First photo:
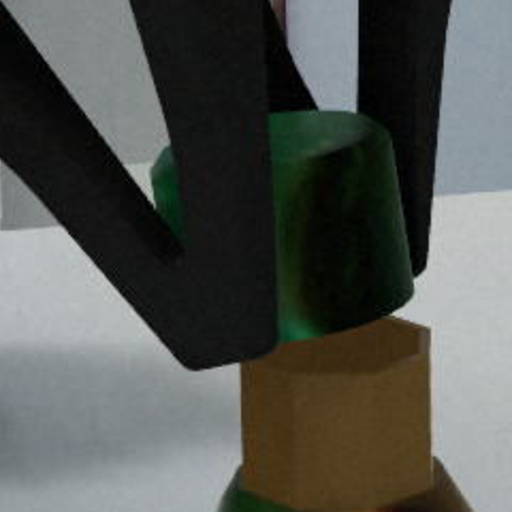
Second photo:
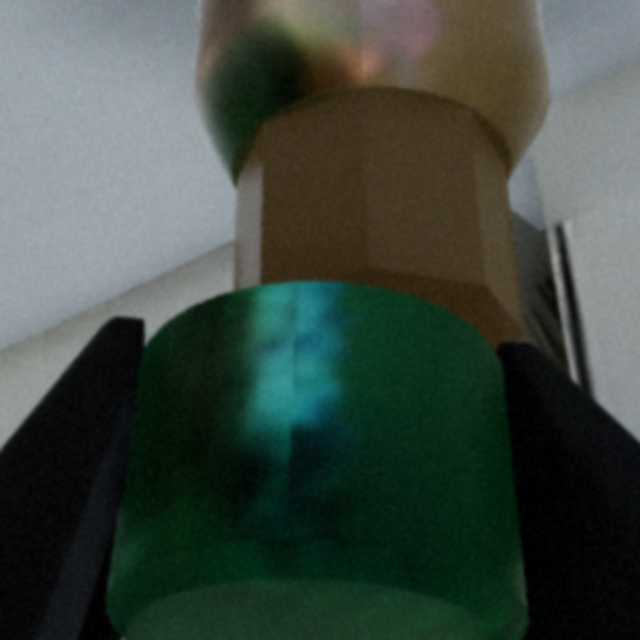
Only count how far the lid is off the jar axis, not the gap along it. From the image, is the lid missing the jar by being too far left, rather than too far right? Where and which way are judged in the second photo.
Yes
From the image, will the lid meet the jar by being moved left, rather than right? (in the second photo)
No
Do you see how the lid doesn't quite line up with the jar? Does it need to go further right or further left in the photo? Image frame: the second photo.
It needs to go further right.
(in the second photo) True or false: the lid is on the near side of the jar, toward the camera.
True
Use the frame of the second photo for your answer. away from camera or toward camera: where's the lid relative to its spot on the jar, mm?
toward camera, 3 mm
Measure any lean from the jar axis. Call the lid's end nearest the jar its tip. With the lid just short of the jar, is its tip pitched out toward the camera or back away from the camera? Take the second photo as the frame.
Back away from the camera
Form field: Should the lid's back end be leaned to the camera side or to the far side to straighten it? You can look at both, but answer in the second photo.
The back end should be leaned 6.9° to the far side.
